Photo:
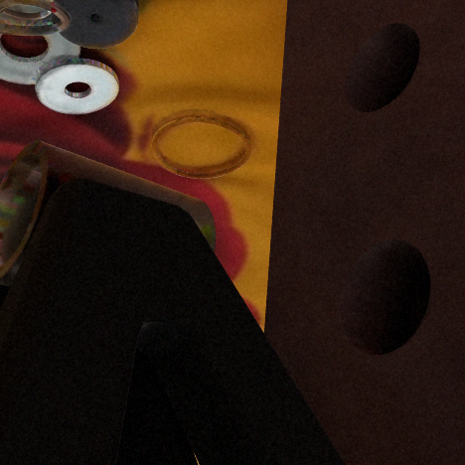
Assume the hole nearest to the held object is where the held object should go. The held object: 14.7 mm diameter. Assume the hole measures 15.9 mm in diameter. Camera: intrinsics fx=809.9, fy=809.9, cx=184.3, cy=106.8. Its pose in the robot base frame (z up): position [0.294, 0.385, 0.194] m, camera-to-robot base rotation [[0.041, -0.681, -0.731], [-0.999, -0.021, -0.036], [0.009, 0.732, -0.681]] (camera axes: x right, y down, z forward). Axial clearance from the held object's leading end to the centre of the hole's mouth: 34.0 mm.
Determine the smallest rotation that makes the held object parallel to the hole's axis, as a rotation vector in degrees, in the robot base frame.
[-2, 1, -2]

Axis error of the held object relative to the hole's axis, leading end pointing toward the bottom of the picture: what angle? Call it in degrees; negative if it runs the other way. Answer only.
-3.3

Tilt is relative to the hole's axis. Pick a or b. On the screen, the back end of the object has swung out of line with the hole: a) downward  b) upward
a

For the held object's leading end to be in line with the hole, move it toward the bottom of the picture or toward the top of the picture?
up

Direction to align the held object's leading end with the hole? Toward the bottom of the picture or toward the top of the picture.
up

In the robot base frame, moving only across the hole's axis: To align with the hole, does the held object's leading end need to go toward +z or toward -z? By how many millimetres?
-z, 6.7 mm

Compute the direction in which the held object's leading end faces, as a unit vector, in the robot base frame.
[-0.53, -0.85, -0.04]

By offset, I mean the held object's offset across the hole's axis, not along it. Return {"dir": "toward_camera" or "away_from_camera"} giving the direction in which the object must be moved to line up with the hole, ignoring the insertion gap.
{"dir": "away_from_camera"}

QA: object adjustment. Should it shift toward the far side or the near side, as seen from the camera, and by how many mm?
Far side, 3.6 mm
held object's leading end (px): [176, 261]
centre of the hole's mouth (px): [383, 295]
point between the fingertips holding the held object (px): [92, 237]
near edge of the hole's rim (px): [426, 311]
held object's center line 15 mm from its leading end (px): [57, 223]
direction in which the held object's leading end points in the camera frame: [0.82, 0.35, 0.45]
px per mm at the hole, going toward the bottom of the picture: 7.4
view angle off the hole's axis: 46.1 degrees
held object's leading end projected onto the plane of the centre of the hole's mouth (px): [386, 344]
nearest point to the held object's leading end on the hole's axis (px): [181, 208]
